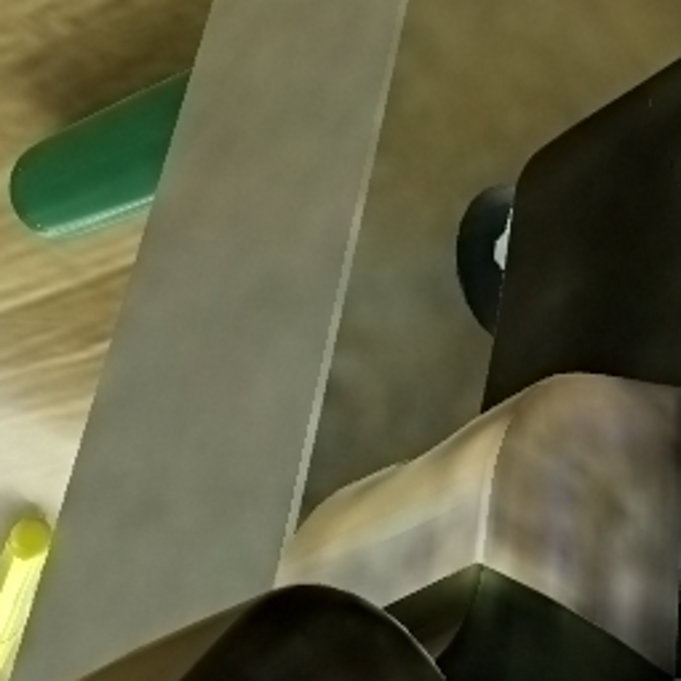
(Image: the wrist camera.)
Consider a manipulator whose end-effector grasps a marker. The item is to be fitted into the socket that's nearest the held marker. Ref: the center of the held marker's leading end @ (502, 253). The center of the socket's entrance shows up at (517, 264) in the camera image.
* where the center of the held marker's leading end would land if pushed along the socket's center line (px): (481, 259)
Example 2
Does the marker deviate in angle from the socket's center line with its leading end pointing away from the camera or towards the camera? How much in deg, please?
9° away
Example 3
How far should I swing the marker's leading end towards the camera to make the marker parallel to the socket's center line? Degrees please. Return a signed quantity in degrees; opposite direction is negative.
9
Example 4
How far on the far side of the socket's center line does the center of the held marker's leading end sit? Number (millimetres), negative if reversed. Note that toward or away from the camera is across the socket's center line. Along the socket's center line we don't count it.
-3.8
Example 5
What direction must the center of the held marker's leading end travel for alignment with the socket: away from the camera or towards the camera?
away
